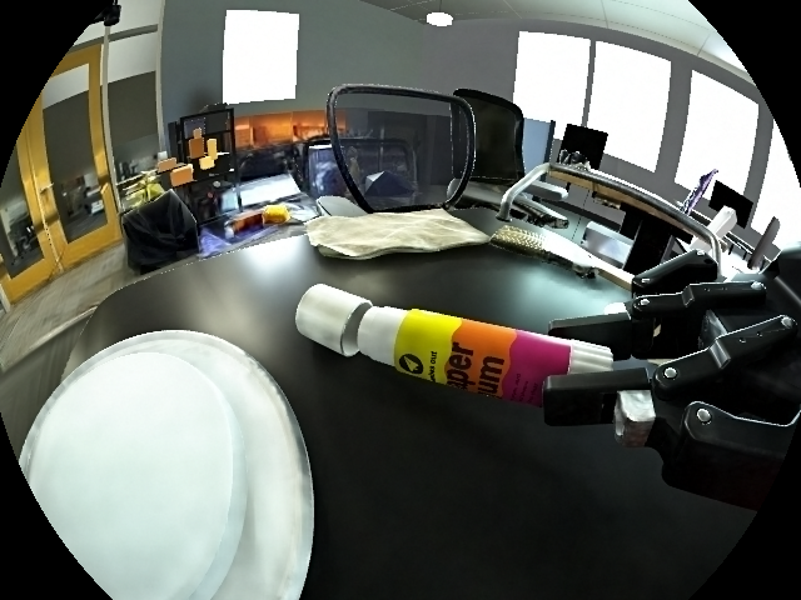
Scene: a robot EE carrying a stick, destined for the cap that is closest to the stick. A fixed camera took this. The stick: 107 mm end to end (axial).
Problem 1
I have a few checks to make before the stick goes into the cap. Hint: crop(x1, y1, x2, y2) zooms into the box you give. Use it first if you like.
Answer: crop(280, 170, 540, 430)
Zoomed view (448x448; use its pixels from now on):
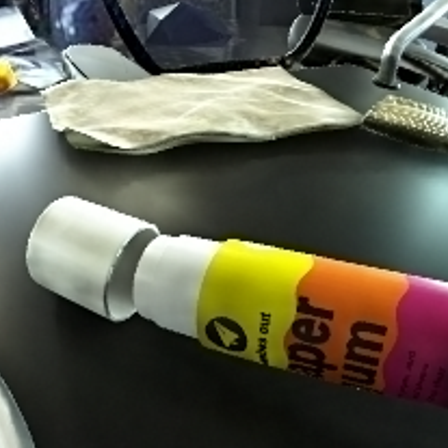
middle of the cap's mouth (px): [135, 273]
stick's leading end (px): [155, 276]
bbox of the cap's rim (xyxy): [106, 228, 160, 318]
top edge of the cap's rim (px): [153, 229]
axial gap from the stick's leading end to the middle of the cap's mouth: 7.1 mm
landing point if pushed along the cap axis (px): [134, 268]
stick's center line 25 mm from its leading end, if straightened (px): [236, 308]

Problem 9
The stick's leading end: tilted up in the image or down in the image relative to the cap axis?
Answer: down

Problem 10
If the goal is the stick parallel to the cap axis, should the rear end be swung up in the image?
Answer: no

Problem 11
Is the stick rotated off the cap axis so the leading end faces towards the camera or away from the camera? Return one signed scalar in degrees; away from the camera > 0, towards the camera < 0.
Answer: 6
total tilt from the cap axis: 9°
